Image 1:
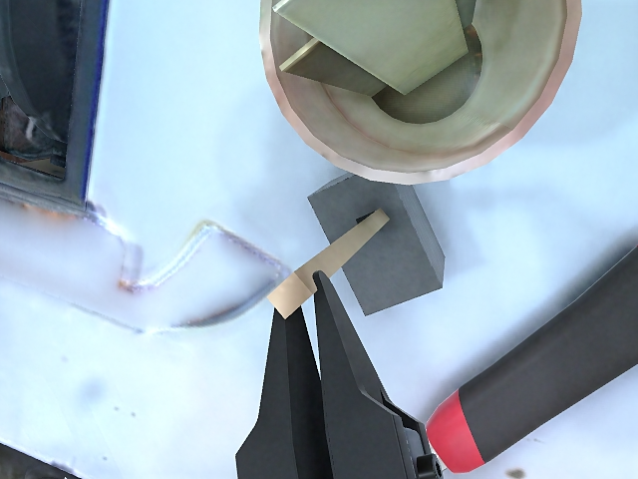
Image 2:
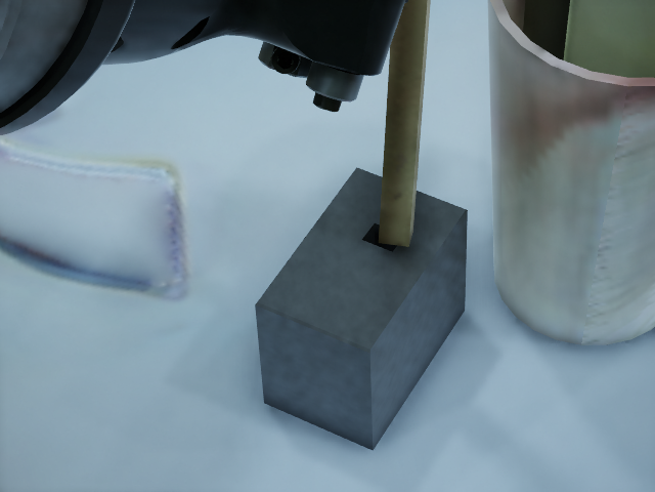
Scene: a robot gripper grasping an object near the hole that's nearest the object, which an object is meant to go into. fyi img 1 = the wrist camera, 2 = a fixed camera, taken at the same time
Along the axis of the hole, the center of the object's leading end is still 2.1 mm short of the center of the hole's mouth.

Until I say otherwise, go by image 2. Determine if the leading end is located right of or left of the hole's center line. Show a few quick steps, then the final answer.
Leading end at [395, 237], hole at [383, 237]
Gap along the axis ≈ 2.1 mm
Pushed straight in, it lands at [395, 242]
Its miss has a component of 12.3 px right
Scale that way ≈ 3.62 px/mm
Offset = 12.3 / 3.62 = 3.4 mm
Final answer: right
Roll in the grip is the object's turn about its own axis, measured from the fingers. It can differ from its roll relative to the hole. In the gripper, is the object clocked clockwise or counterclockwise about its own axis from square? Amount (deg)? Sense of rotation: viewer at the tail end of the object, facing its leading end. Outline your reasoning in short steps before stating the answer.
Across its leading end, its midline runs from [380, 235] to [411, 240]
Square in the fingers, that would run from [382, 231] to [409, 243]
So it's rolled about 21° counterclockwise
Final answer: 21° counterclockwise
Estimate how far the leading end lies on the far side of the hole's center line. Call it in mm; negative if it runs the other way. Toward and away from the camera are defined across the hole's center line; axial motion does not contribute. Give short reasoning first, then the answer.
Image 2: leading end at [395, 237], hole at [383, 237]
Image 1: leading end at [377, 220], hole at [369, 222]
Let g be the gap along the axis, d the offset away from image 2's camera, and s the offset to the right in image 2
s ≈ 3.4 mm
In image 2 it looks -0.2 mm out along the axis: 0.66 g + 0.75 d = -0.2
In image 1 it looks 2.2 mm across the axis (right is positive): -1.0 d + 0.04 s = 2.2
Solving: g = 2.0 mm, d = -2.1 mm
Final answer: -2.1
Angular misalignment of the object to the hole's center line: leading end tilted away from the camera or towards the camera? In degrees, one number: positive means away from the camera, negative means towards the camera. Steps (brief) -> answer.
If it were straight, the object would be seen about 41° from end-on
It's seen about 45° from end-on
Its tail end leans 45 - 41 = 4° away from the camera, so its leading end points towards the camera
Final answer: -4
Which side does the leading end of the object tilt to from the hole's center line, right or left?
left
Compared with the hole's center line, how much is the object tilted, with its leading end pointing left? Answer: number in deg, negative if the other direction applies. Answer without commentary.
+3
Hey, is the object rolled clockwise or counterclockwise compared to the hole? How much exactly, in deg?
19° counterclockwise
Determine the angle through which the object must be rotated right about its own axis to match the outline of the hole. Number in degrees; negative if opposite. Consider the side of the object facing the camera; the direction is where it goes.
-19
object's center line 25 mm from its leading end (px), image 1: [366, 230]
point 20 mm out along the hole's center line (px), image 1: [361, 234]
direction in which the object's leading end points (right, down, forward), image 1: [0.27, -0.17, 0.95]
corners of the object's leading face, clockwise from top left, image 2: [382, 227], [412, 232], [409, 247], [378, 243]
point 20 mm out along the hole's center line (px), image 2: [382, 188]
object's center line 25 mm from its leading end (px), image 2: [400, 171]
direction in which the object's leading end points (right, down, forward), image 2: [-0.02, 0.70, 0.71]
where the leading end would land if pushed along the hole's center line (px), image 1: [378, 219]
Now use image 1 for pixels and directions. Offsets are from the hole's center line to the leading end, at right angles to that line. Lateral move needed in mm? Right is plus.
-3.6 mm
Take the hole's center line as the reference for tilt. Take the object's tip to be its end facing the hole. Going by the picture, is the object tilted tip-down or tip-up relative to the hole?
tip-down
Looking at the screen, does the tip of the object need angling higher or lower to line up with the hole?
Higher
